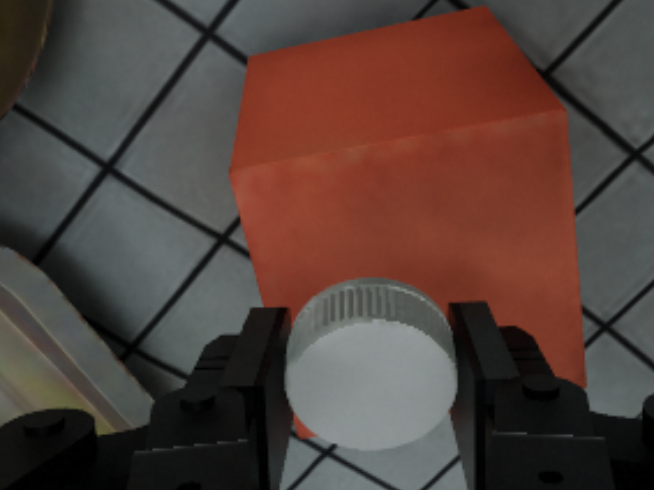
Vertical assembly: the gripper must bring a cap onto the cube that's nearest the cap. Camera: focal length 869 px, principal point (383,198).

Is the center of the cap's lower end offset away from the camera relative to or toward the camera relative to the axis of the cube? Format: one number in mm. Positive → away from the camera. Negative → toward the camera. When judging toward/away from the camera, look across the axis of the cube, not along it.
-6.6

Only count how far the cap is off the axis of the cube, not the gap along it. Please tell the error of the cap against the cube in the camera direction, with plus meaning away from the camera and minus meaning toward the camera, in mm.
-6.6 mm
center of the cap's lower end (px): (370,344)
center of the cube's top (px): (423,290)
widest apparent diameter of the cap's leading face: 163 px
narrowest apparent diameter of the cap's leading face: 130 px
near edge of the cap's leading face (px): (357,277)
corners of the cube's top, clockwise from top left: (225,167), (574,107), (587,391), (297,442)
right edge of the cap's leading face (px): (451,332)
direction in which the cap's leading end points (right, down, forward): [-0.03, -0.48, 0.88]
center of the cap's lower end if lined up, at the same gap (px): (440,361)
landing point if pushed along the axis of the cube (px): (362,273)
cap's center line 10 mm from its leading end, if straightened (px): (375,380)
